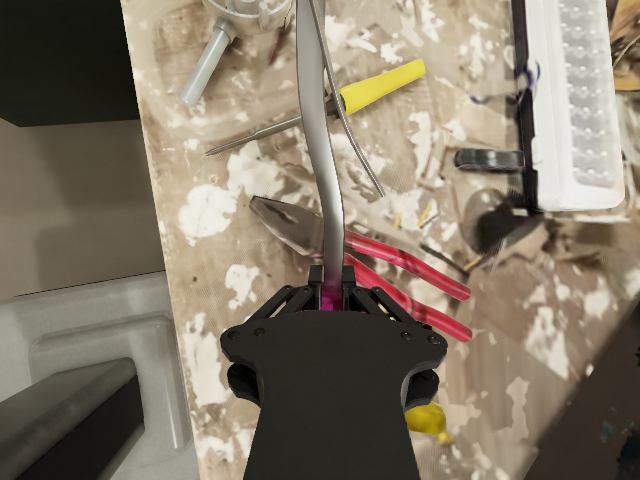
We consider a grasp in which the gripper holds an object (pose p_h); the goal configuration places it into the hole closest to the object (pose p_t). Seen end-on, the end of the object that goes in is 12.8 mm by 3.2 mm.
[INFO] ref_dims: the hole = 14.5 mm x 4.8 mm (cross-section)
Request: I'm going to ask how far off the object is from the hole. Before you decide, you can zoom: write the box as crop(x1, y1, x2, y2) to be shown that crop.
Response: crop(280, 200, 390, 310)
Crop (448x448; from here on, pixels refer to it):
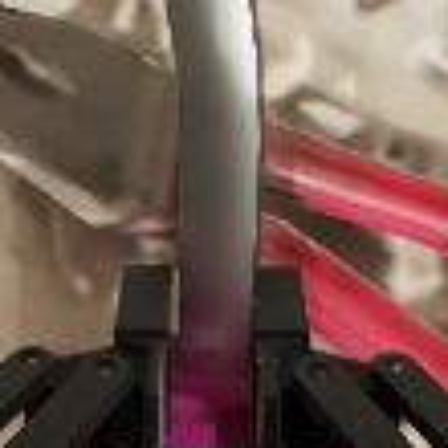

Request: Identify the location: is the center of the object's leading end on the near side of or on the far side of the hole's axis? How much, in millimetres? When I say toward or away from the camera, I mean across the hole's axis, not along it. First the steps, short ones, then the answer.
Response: Leading end at (213, 371), hole at (214, 415)
Gap along the axis ≈ 5.5 mm
Pushed straight in, it lands at (213, 402)
Its miss has a component of 13.5 px to the far side
Scale that way ≈ 3.47 px/mm
Offset = 13.5 / 3.47 = 3.9 mm
=> far side, 3.9 mm

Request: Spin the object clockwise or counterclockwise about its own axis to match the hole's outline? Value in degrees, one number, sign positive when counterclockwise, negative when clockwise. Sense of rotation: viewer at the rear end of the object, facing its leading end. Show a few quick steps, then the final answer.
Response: Across its leading end, its midline runs from (175, 371) to (252, 372)
Matched to the hole, that would run from (176, 377) to (251, 366)
So it's rolled about 14° clockwise
=> 14

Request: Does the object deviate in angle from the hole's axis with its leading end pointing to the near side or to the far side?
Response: far side

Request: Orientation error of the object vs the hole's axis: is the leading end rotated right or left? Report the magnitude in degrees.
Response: right, 3 degrees

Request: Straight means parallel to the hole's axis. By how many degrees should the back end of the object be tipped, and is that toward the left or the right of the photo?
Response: 3°, toward the right.

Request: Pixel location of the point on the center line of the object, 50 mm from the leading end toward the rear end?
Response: (194, 77)

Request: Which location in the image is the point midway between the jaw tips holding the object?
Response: (210, 309)

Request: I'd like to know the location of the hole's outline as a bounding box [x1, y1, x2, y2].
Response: [167, 404, 260, 426]

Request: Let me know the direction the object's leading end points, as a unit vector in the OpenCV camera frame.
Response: [0.07, 0.89, 0.44]

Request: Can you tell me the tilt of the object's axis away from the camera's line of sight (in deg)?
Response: 52 degrees

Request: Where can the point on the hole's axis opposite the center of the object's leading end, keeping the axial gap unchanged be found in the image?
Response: (214, 384)

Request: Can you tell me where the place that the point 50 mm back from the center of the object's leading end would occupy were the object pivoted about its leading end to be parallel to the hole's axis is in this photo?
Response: (216, 62)
